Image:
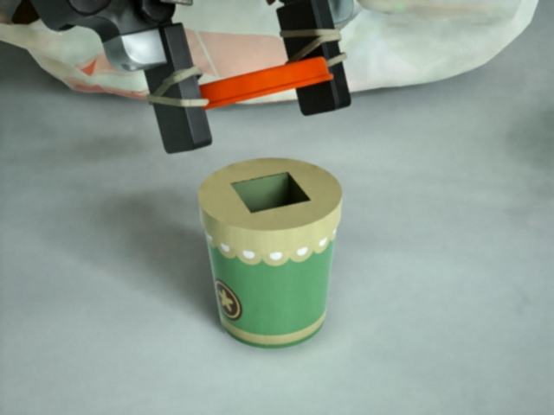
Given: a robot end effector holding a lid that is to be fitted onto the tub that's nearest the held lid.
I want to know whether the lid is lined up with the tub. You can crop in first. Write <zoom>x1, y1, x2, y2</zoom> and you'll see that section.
<zoom>110, 0, 390, 280</zoom>
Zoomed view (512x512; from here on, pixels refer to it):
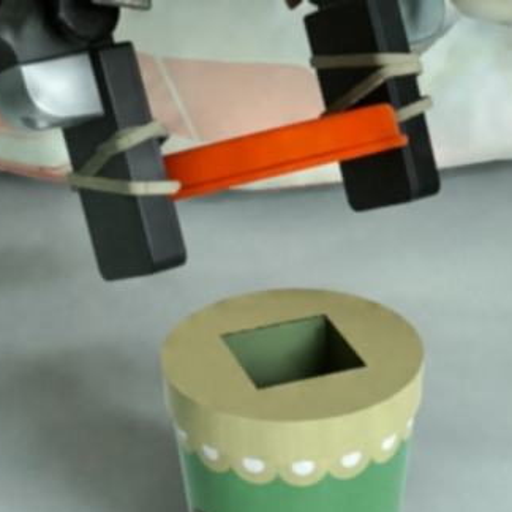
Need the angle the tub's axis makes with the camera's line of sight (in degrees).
60
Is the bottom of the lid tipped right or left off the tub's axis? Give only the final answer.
right
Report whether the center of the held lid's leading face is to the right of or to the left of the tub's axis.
left
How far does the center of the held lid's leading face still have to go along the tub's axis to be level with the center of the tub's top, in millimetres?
27.0 mm
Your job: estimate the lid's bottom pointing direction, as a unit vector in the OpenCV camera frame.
[0.23, 0.96, 0.13]
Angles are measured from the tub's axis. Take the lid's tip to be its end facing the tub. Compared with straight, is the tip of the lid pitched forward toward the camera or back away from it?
The tip is pitched forward toward the camera.
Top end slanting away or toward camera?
away
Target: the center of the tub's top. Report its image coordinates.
[292, 350]
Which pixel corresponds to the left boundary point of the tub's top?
[160, 354]
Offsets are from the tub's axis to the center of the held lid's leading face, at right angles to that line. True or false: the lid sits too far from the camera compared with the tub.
True
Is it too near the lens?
No
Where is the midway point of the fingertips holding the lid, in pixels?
[281, 251]
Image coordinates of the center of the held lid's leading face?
[264, 178]
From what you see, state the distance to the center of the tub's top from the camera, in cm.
30.5 cm
